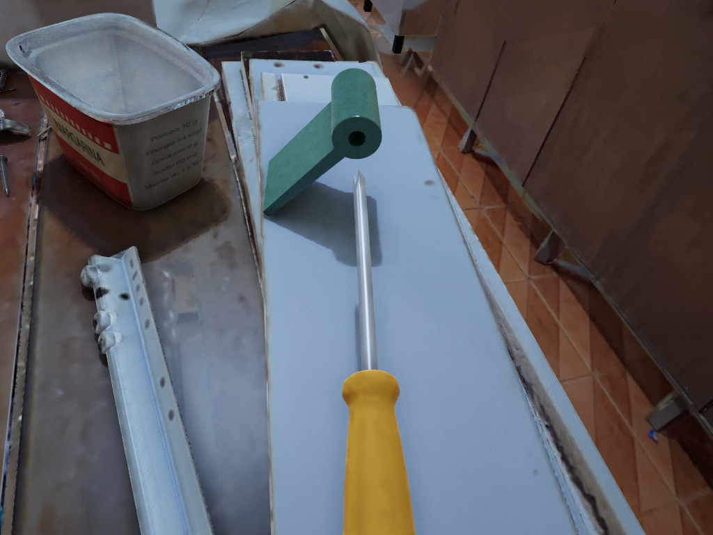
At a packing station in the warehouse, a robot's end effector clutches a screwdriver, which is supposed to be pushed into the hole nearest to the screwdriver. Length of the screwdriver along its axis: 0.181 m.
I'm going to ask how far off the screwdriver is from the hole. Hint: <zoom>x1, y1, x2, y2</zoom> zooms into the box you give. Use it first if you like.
<zoom>250, 100, 410, 260</zoom>
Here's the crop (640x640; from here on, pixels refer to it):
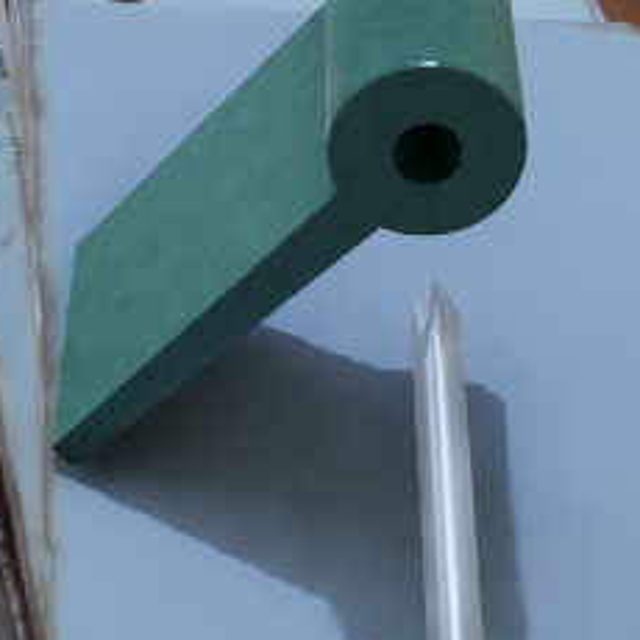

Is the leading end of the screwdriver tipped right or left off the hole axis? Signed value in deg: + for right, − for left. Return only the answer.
0

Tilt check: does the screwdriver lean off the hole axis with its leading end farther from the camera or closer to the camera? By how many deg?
5° closer

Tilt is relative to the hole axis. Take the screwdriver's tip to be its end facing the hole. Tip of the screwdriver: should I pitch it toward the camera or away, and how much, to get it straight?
Away, 5°

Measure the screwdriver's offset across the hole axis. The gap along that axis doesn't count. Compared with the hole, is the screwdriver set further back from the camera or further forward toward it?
Further forward
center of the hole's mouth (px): [427, 154]
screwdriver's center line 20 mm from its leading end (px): [441, 430]
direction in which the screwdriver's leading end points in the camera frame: [-0.04, -0.81, 0.59]
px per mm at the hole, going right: 9.3
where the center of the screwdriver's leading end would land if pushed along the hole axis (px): [424, 140]
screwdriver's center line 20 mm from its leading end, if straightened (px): [442, 415]
